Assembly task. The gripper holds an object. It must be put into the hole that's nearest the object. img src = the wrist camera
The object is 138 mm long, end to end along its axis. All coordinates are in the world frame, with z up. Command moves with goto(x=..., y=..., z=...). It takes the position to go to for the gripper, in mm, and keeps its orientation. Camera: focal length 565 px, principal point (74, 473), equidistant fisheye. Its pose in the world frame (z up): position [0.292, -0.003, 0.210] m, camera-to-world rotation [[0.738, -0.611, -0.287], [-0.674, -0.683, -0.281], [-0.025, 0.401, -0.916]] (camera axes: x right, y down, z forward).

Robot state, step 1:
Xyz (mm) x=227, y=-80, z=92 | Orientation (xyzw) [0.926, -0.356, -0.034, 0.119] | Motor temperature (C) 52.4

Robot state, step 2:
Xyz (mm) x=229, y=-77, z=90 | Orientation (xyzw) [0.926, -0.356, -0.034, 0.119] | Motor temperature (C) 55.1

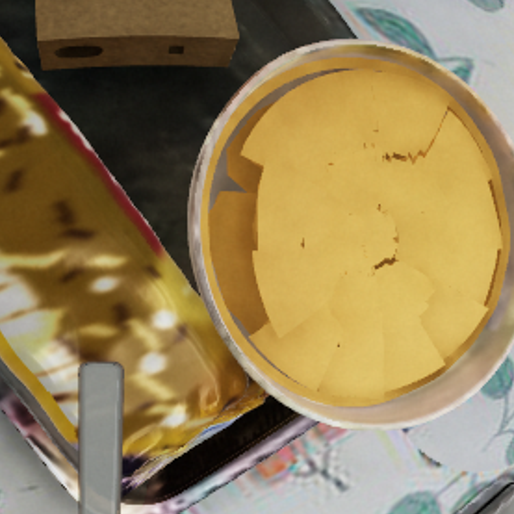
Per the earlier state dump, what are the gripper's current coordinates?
x=229, y=-77, z=90

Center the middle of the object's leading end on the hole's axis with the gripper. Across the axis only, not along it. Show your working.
Now at x=229, y=-77, z=90
Move by x=-1, y=-1, z=-5
x: 229 - 1 = 228
y: -77 - 1 = -78
z: 90 - 5 = 85
Answer: goto(x=228, y=-78, z=85)

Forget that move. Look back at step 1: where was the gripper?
x=227, y=-80, z=92
